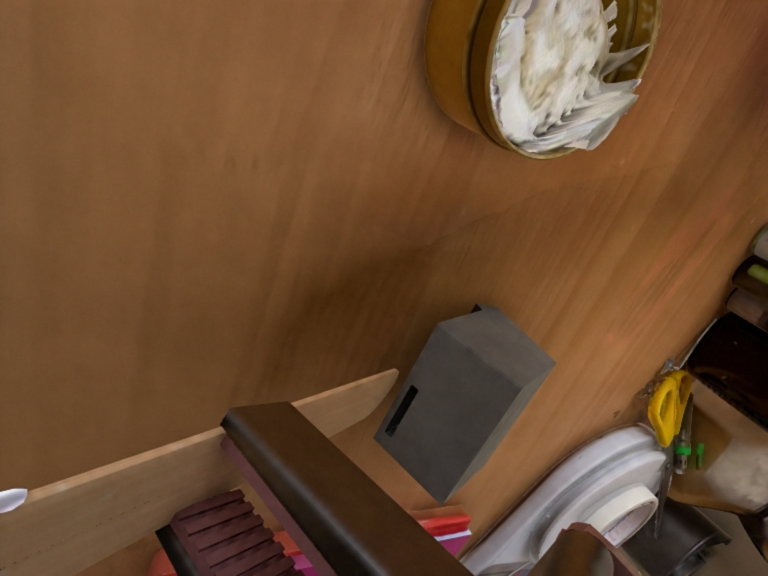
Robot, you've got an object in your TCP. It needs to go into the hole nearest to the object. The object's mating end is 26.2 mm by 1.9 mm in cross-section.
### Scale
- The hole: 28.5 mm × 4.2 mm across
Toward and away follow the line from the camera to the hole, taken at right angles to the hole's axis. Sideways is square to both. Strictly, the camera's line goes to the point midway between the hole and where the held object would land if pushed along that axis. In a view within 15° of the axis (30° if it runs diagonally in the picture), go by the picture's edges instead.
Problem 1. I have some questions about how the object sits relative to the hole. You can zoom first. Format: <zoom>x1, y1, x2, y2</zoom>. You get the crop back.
<zoom>210, 250, 470, 510</zoom>
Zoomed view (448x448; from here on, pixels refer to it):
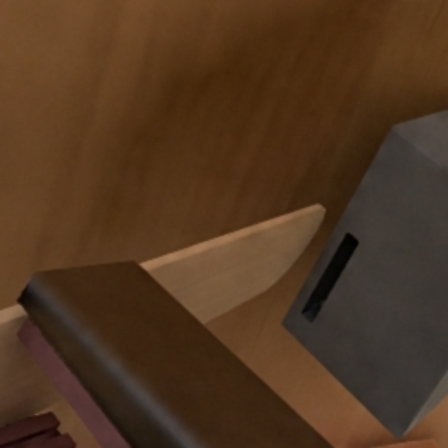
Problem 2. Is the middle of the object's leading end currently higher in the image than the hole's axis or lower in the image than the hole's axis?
higher
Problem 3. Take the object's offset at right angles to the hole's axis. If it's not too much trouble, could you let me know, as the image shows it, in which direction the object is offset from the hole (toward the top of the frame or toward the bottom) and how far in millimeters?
Toward the top of the frame, 10.9 mm
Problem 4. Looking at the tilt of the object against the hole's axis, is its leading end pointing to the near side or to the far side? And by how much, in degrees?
far side, 17°
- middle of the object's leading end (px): [306, 241]
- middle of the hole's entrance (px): [329, 278]
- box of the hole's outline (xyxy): [300, 230, 360, 324]
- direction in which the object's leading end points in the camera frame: [0.34, 0.05, 0.94]
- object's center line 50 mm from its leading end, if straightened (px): [168, 302]
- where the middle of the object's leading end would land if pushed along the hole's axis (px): [310, 239]
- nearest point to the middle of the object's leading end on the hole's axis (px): [325, 280]
